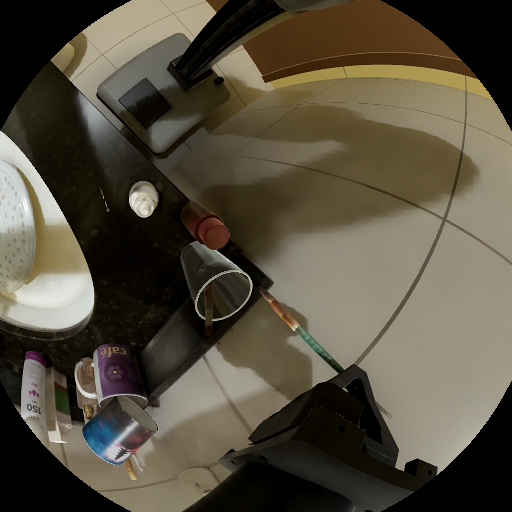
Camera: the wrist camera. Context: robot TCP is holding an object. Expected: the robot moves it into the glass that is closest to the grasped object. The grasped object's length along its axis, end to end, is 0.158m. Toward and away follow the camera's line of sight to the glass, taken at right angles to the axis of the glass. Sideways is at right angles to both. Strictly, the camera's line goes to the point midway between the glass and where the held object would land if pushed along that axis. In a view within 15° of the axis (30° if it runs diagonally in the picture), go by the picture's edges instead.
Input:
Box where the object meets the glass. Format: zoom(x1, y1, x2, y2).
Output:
zoom(130, 160, 320, 350)
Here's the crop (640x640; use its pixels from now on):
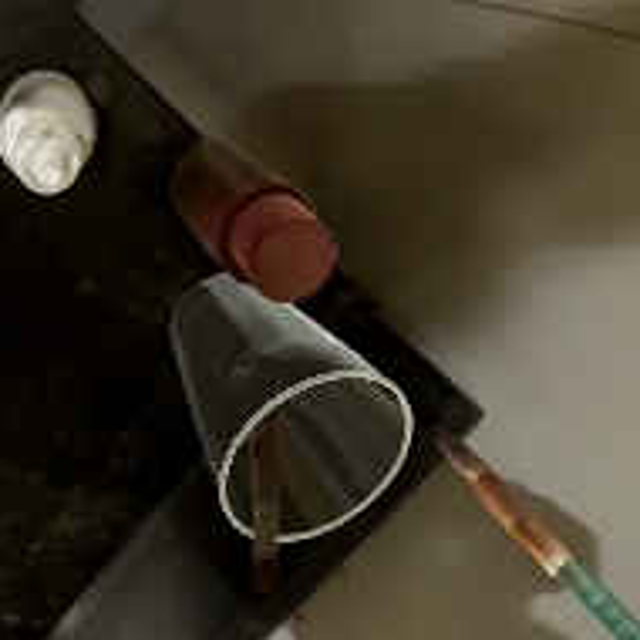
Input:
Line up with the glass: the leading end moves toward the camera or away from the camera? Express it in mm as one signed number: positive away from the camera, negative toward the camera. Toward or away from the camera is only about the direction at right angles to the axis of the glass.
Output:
13.9
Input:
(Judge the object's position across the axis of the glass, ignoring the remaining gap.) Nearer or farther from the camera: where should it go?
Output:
farther
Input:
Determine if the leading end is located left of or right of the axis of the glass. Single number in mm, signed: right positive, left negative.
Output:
31.8
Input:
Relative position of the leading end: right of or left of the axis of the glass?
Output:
right
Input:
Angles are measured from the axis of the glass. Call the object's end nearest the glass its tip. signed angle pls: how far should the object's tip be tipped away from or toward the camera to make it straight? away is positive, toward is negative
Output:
+6°
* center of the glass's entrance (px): [321, 464]
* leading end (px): [438, 431]
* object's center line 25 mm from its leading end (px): [497, 492]
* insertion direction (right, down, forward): [-0.55, -0.47, 0.69]
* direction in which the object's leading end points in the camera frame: [-0.58, -0.53, 0.62]
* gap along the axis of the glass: 29.4 mm
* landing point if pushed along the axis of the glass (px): [382, 374]
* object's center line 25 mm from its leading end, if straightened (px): [495, 488]
